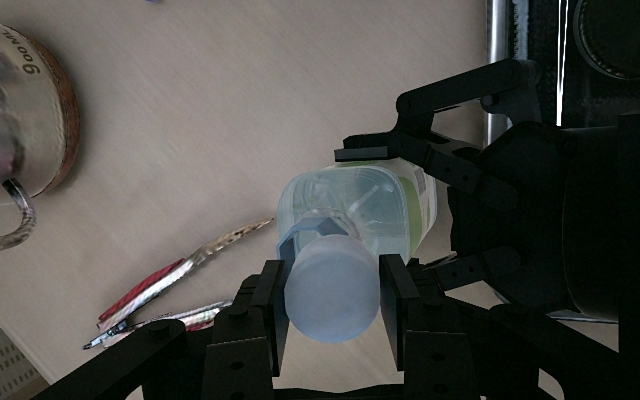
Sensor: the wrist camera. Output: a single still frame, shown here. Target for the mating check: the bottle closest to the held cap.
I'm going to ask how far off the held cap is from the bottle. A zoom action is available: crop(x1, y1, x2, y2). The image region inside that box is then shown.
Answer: crop(190, 150, 440, 400)
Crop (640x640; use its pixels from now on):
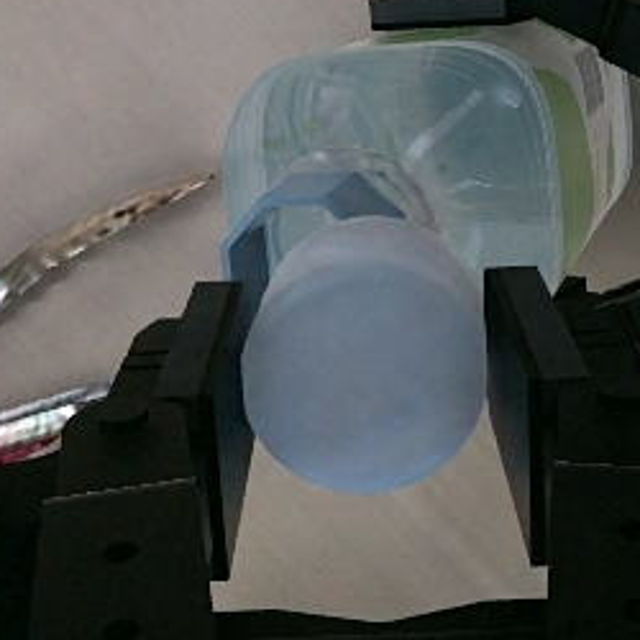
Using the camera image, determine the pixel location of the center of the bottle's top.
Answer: x=301, y=278
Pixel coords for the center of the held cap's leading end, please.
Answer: x=372, y=323
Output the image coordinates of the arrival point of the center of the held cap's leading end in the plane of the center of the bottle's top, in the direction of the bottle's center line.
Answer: x=387, y=303
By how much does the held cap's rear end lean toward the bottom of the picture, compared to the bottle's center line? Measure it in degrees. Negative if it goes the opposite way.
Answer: 0
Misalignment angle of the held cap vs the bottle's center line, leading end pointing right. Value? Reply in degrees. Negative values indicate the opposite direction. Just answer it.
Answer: -16
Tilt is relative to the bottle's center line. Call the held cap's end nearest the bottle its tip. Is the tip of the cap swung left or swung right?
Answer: It's swung left.
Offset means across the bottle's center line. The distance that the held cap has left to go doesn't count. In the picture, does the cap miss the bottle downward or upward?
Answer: It misses downward in the picture.
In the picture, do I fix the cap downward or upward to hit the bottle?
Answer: Fix it upward in the picture.
